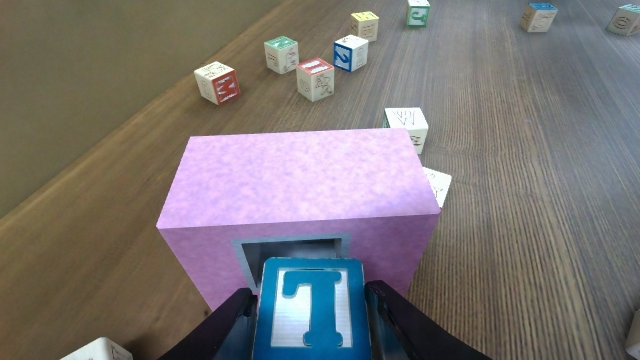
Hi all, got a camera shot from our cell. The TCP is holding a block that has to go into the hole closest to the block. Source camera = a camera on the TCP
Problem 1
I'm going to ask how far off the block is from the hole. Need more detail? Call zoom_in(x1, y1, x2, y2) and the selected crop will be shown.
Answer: zoom_in(180, 90, 450, 360)
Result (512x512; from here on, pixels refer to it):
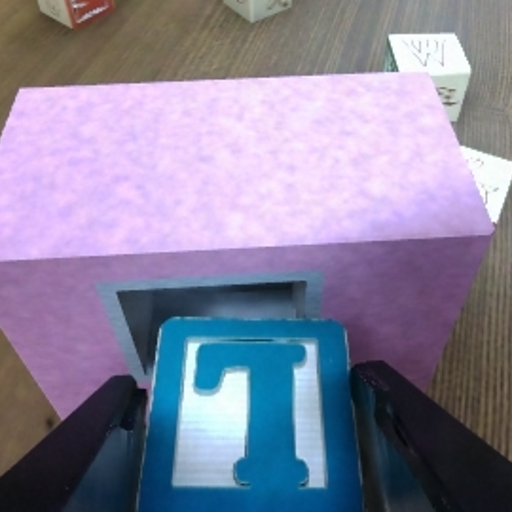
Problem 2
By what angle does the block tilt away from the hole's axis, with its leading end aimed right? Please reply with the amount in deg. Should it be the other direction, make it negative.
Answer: 3.0
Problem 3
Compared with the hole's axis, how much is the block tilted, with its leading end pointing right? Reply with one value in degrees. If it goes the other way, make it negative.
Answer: 3.0
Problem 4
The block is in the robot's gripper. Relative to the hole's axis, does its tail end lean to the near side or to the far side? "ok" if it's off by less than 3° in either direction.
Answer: ok
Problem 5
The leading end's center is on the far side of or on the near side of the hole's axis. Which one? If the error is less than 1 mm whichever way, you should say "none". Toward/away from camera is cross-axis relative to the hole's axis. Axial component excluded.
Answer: far side
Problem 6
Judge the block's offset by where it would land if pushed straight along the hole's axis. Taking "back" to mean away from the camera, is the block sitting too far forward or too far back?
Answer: too far back
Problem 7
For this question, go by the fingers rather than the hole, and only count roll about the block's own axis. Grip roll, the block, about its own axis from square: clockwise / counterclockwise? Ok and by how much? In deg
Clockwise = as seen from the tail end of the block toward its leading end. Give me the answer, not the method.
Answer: clockwise, 2.3°
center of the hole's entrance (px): [218, 332]
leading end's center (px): [252, 358]
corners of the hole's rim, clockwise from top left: [115, 291], [306, 280], [300, 366], [145, 375]
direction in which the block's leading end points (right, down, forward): [0.00, -0.72, 0.69]
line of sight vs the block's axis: 63.9°
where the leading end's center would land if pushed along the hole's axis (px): [251, 340]
